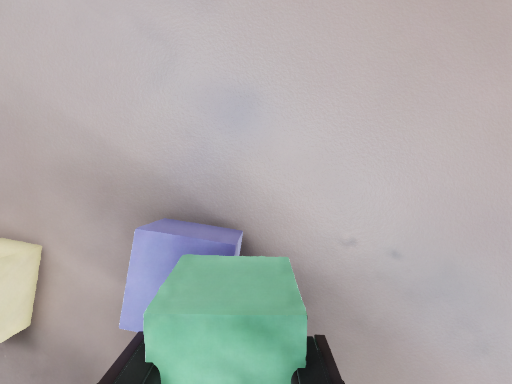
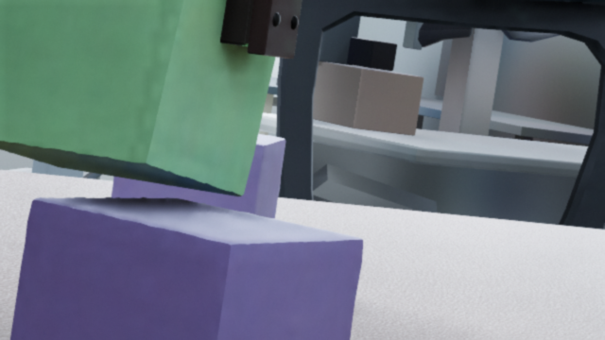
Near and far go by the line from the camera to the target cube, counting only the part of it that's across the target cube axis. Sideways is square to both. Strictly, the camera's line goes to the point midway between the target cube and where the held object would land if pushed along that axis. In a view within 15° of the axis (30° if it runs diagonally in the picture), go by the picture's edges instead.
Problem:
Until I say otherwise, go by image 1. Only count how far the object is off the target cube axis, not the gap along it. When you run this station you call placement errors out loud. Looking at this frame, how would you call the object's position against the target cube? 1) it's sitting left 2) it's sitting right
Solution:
2

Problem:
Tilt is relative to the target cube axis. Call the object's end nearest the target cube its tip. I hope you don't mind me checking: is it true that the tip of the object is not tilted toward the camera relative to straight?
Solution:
No

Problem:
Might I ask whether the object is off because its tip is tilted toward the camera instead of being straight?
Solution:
Yes

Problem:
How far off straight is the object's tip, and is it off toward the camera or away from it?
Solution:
7°, toward the camera

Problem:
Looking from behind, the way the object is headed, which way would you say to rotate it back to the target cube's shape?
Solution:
Clockwise.

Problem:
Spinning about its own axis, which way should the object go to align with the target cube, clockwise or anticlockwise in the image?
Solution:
It should go clockwise.

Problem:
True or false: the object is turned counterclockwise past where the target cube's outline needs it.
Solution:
True

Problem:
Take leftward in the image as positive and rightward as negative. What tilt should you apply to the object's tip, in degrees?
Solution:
-5°

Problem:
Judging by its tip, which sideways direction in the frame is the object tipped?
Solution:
Left

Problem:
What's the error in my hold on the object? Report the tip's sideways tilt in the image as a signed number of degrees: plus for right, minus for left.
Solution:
-5°
